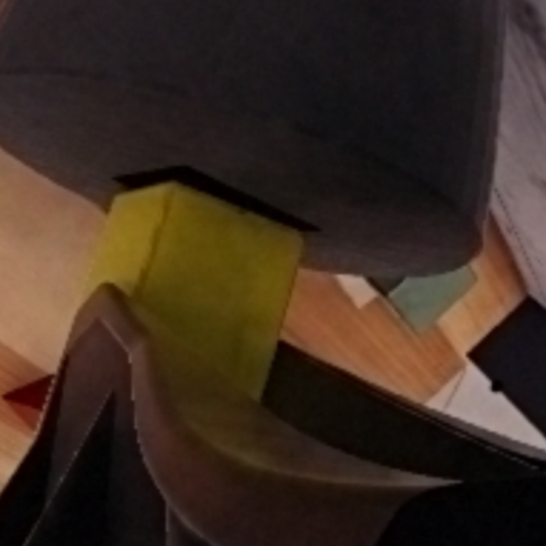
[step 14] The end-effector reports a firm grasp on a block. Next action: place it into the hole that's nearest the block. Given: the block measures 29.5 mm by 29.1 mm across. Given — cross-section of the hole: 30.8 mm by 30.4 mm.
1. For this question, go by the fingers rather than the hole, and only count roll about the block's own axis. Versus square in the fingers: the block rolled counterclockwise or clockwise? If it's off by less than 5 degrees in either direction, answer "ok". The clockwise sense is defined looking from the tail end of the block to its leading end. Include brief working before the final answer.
Across its leading end, its midline runs from (139, 185) to (267, 235)
Square in the fingers, that would run from (140, 185) to (267, 235)
So it's rolled about 1° counterclockwise
=> ok
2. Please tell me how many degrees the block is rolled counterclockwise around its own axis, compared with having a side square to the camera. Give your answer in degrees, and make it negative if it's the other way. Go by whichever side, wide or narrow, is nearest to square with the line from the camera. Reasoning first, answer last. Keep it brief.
Across its leading end, its midline runs from (139, 185) to (267, 235)
Square to the camera, that would run from (134, 191) to (278, 232)
So it's rolled about 25° clockwise
=> -25
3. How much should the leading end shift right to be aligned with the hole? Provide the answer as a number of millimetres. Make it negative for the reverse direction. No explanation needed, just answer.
0.3
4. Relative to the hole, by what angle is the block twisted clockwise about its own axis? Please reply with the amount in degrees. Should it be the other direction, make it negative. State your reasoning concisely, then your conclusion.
Across its leading end, its midline runs from (139, 185) to (267, 235)
Matched to the hole, that would run from (142, 185) to (263, 235)
So it's rolled about 5° counterclockwise
=> -5
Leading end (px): (206, 212)
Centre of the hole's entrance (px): (211, 204)
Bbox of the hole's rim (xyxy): [108, 164, 325, 231]
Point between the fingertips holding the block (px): (167, 320)
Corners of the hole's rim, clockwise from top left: (108, 177), (185, 164), (325, 230), (229, 231)
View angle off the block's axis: 79 degrees
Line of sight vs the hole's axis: 77 degrees
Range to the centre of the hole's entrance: 11.5 cm
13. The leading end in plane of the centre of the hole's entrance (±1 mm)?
Yes
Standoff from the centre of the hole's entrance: 0.7 mm
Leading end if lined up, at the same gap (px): (210, 207)
